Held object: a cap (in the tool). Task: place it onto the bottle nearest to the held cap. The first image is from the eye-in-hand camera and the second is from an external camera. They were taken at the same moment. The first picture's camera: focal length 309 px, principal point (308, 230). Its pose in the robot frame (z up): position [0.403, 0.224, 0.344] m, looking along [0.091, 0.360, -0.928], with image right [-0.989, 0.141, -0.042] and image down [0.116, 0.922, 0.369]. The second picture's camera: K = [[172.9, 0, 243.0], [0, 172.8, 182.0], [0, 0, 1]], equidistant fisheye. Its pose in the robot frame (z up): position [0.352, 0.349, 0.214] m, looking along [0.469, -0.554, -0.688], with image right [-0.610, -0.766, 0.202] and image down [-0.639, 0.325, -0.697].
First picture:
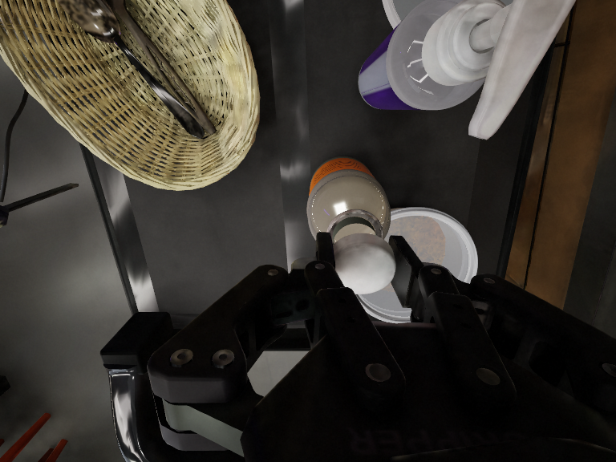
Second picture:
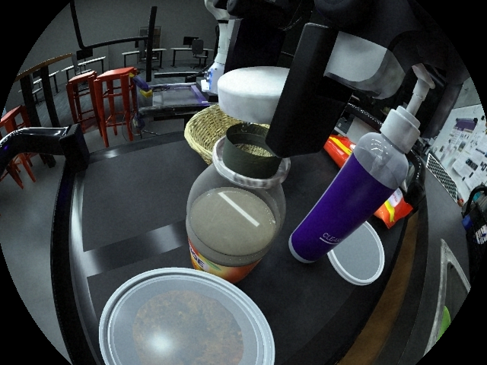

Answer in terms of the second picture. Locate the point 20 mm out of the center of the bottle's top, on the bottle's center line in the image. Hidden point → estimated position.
(266, 110)

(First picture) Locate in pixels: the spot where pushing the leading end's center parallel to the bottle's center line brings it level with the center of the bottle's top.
(355, 240)

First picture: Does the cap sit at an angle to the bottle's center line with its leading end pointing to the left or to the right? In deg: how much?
right, 5 degrees

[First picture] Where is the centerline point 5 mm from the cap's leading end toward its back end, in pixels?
(360, 266)

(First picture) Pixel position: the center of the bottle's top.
(355, 239)

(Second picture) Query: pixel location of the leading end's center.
(267, 100)

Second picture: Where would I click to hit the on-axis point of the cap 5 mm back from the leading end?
(268, 87)

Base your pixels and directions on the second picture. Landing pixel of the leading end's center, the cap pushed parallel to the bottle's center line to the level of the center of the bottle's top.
(252, 152)

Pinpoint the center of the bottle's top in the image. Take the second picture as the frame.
(254, 152)

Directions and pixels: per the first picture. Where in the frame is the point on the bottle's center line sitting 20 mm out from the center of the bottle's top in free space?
(359, 254)

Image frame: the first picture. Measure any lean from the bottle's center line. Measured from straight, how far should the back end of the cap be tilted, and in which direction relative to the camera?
15°, toward the camera

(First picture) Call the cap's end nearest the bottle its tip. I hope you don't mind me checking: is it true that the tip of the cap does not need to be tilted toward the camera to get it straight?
Yes

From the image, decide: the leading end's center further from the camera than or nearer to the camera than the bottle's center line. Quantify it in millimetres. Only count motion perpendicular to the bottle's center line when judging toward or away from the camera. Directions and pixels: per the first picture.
further, 0.7 mm

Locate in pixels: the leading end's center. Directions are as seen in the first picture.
(360, 259)
